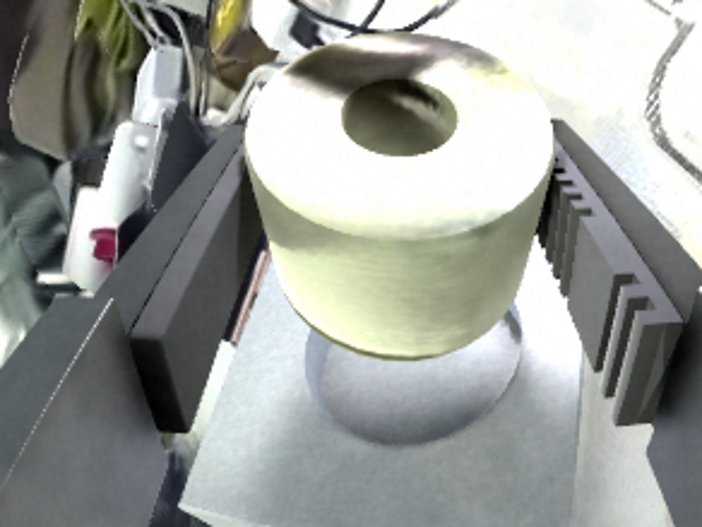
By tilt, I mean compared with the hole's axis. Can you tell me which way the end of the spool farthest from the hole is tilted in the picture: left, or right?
Right
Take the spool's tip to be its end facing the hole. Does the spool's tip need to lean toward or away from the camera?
It needs to lean toward the camera.
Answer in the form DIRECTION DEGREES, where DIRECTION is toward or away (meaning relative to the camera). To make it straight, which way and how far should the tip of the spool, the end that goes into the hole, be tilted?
toward 8.1
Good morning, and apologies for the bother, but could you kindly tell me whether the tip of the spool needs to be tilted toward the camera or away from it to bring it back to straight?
Toward
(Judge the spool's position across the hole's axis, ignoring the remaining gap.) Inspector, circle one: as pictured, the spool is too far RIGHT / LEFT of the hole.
Right
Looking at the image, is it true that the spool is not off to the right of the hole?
No
